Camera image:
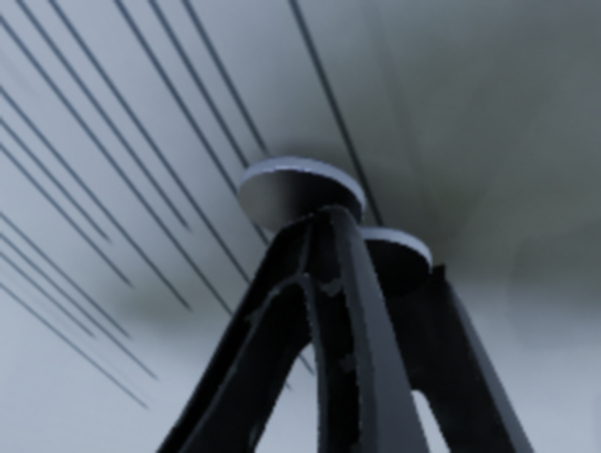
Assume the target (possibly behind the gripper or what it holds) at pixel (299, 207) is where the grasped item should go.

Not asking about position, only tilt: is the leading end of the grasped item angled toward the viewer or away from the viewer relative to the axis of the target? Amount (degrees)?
away, 1°

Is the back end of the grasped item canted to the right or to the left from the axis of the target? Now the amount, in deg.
right, 6°

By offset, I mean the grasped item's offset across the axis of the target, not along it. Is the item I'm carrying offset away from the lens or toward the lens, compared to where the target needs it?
It's offset away from the lens.

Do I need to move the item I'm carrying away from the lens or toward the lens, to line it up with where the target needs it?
I need to move it toward the lens.

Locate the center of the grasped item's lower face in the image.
[369, 255]

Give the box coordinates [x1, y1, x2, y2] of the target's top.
[235, 168, 363, 241]

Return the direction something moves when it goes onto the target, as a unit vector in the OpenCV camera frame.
[0.14, -0.87, 0.48]

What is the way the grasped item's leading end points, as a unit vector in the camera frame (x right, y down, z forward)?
[0.03, -0.87, 0.49]

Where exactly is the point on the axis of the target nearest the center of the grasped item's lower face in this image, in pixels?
[299, 212]
